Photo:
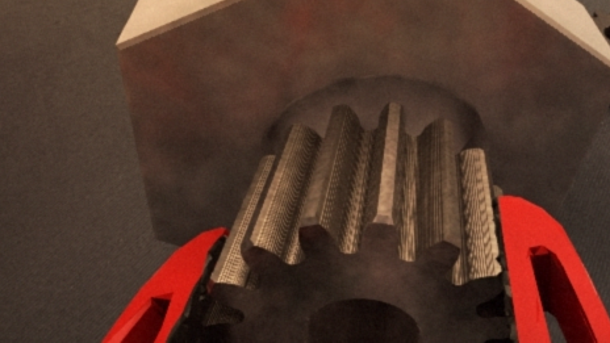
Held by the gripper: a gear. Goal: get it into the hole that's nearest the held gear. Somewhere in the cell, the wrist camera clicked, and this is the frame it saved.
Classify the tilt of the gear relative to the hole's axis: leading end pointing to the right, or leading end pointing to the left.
right

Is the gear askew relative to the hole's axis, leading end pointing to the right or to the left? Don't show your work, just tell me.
right

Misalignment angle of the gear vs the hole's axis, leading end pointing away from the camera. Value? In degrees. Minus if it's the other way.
11

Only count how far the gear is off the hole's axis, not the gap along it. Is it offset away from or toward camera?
Toward

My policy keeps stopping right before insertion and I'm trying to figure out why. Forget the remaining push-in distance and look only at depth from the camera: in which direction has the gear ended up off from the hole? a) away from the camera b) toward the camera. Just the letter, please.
b

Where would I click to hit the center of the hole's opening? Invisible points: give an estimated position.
(376, 162)

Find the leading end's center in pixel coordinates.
(378, 205)

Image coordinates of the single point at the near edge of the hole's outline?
(369, 73)

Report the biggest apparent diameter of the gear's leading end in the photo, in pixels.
245 px

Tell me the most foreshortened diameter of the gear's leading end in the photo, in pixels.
188 px

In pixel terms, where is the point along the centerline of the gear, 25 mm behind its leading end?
(363, 337)

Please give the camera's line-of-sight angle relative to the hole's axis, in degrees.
48°

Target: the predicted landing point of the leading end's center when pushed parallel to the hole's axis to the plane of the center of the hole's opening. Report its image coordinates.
(374, 150)
